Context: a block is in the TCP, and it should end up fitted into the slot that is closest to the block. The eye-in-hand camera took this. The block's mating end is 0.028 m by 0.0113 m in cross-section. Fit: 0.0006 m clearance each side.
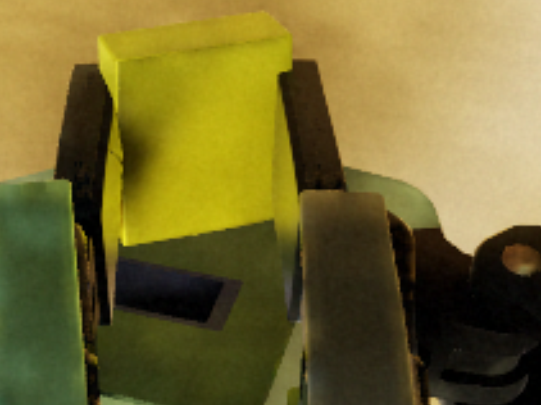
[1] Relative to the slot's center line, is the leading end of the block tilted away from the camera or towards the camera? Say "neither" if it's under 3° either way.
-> neither

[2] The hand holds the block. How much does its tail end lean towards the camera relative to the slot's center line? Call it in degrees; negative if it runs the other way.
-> -1

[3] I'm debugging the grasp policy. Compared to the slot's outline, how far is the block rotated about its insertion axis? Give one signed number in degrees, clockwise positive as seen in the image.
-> -36°

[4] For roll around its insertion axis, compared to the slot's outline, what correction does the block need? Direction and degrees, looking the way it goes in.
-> Clockwise 36°

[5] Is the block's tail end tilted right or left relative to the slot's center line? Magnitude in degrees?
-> 1° left

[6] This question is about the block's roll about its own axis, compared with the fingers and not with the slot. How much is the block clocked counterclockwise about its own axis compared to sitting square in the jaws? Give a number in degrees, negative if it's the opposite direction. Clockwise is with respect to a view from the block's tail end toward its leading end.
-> 17

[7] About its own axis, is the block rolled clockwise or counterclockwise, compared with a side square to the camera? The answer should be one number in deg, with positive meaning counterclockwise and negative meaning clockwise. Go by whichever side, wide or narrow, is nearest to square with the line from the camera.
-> 18

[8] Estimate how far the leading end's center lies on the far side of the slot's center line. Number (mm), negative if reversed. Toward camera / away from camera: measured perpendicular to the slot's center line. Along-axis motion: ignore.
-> -6.0

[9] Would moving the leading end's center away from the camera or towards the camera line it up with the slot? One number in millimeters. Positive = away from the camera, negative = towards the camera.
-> 6.0
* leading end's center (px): (195, 216)
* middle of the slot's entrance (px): (139, 286)
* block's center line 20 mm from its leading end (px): (195, 108)
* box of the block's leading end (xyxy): [106, 187, 285, 249]
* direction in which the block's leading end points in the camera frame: [0.04, 0.92, 0.40]
